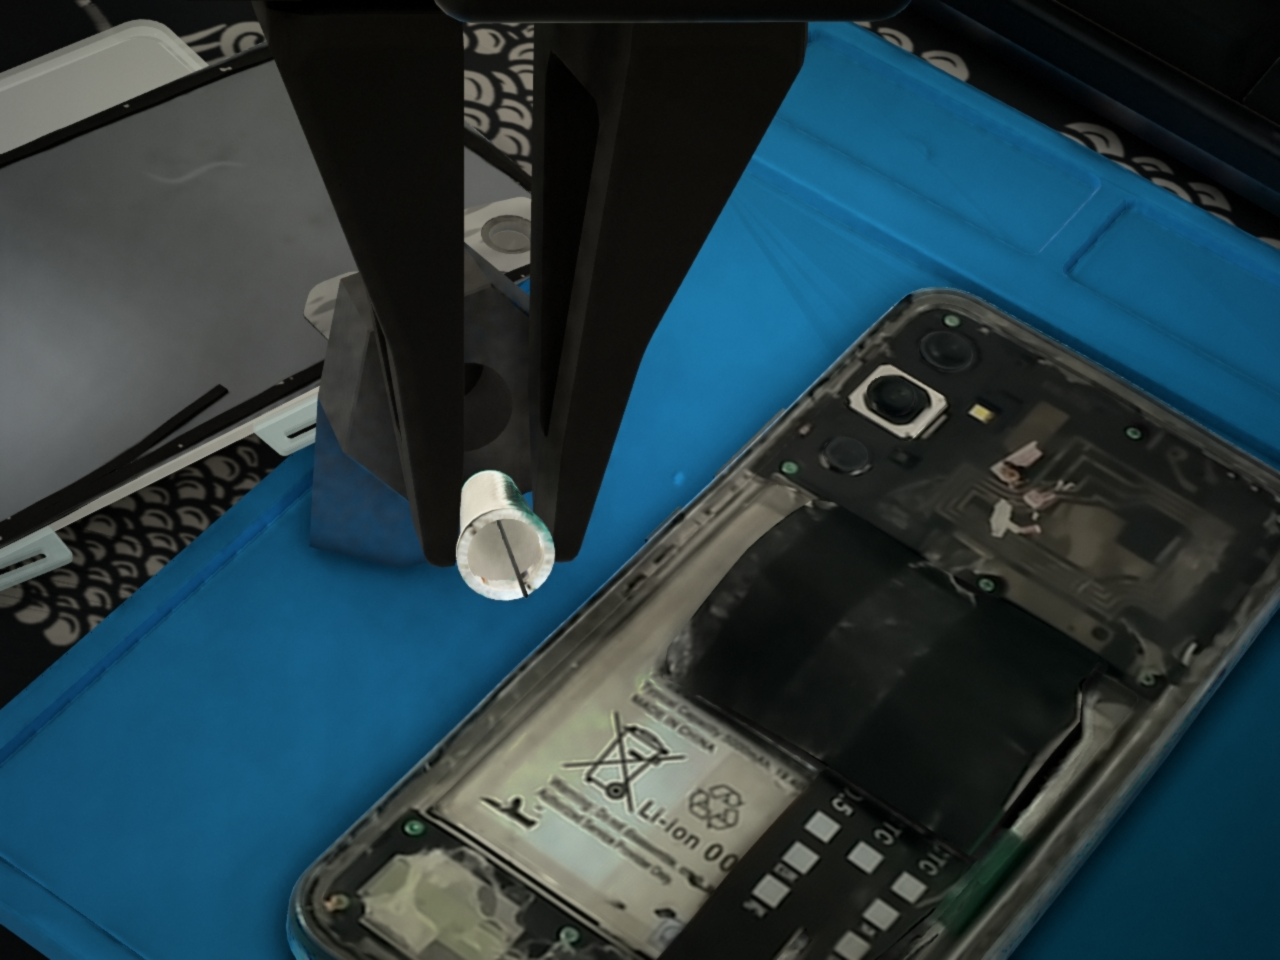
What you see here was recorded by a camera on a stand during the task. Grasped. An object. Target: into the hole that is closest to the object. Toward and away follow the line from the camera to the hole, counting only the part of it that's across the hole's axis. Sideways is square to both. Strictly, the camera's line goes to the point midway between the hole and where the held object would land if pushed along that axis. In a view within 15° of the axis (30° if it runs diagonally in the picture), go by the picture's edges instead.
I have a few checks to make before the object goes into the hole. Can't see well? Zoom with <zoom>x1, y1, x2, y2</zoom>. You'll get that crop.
<zoom>320, 280, 720, 680</zoom>
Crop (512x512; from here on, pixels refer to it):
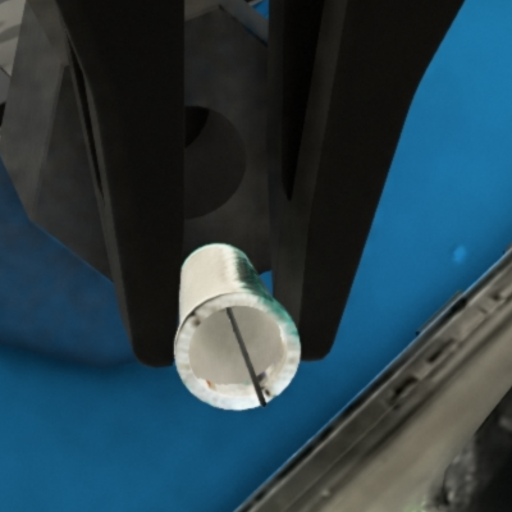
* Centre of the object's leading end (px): (216,277)
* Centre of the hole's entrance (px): (186,163)
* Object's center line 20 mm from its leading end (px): (237,346)
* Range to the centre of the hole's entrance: 38.5 cm
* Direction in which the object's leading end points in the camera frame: [-0.15, -0.32, 0.93]
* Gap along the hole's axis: 17.7 mm

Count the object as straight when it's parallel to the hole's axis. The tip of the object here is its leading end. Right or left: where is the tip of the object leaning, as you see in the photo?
right

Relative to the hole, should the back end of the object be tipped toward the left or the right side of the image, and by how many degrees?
Toward the right side, 4.4 degrees

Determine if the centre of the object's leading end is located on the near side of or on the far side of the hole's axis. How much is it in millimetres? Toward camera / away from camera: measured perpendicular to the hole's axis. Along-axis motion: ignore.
5.1 mm to the far side

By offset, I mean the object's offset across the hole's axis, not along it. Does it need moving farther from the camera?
No.
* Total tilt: 5.5 deg
